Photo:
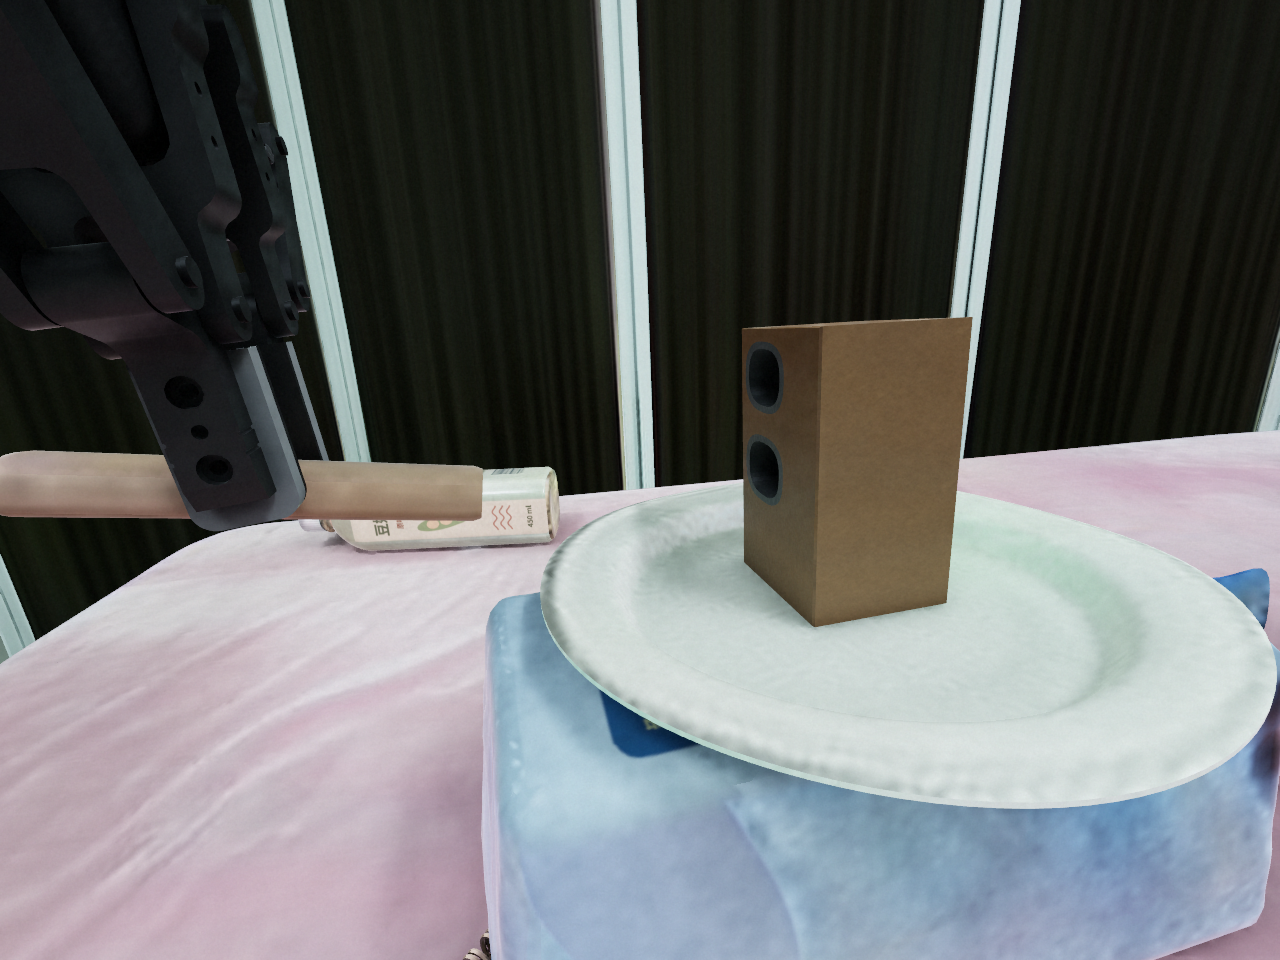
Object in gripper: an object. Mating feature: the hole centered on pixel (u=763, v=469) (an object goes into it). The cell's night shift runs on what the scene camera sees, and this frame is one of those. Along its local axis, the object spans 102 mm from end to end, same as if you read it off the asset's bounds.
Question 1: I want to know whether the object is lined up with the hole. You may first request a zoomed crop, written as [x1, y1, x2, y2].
[190, 140, 870, 820]
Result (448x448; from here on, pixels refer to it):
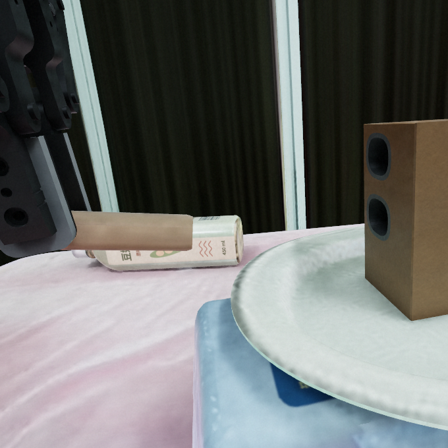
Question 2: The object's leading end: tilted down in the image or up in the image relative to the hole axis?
down
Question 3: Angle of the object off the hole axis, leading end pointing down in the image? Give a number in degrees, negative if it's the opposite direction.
+8
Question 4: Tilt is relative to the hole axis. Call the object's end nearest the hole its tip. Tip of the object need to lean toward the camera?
Yes
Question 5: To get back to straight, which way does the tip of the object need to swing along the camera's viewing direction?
Toward the camera
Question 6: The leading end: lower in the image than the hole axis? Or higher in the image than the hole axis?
higher
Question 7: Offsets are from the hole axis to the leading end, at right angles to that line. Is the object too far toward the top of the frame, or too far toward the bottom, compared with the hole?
Too far toward the top
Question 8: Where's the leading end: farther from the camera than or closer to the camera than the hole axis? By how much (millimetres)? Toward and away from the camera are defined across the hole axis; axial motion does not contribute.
11 mm closer
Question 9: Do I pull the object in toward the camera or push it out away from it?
Push it out away from the camera, 11 mm.
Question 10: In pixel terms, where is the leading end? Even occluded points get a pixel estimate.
(192, 232)
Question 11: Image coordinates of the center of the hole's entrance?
(377, 216)
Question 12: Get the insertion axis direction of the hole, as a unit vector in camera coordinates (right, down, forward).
[0.97, -0.11, 0.21]
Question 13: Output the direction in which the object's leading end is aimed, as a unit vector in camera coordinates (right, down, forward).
[0.96, 0.03, 0.28]
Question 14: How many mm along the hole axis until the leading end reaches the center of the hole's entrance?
87 mm
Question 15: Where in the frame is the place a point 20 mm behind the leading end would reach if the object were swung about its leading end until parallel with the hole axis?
(140, 238)
